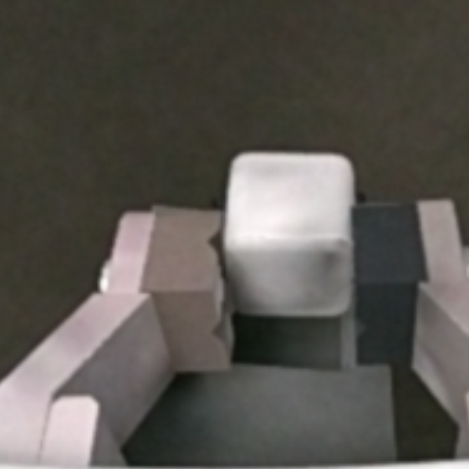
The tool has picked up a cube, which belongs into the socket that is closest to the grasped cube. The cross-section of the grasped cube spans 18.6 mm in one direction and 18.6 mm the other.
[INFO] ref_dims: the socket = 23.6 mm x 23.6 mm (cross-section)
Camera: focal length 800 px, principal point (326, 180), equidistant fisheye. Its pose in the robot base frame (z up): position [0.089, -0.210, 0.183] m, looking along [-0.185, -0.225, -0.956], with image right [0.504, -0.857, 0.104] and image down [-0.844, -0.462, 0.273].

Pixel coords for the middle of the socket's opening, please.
(284, 305)
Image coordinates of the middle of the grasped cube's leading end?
(290, 273)
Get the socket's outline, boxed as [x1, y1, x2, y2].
[208, 243, 356, 373]
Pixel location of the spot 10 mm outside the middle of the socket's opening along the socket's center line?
(292, 270)
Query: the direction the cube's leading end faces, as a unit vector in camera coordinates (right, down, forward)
[-0.04, 0.71, 0.71]
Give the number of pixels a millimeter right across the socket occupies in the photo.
6.0
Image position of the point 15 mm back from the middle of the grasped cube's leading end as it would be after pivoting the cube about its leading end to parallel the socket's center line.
(305, 213)
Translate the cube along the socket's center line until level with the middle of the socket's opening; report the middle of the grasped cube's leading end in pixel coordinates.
(284, 298)
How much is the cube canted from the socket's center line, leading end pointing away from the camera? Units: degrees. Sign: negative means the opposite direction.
-0.7
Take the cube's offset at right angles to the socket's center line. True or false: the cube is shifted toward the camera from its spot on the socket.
False
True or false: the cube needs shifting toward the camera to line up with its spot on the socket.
True
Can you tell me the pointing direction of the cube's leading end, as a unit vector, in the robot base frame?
[-0.75, -0.45, -0.49]
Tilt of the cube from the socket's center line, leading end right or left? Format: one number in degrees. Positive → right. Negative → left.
+8.3
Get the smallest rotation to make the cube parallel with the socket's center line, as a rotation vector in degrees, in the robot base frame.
[5, 0, -7]
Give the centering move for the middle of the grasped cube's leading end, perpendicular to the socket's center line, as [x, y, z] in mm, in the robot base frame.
[-0.8, -0.3, 1.4]
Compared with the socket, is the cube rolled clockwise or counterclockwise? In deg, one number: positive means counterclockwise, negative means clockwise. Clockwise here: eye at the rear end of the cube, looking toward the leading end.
-0.2
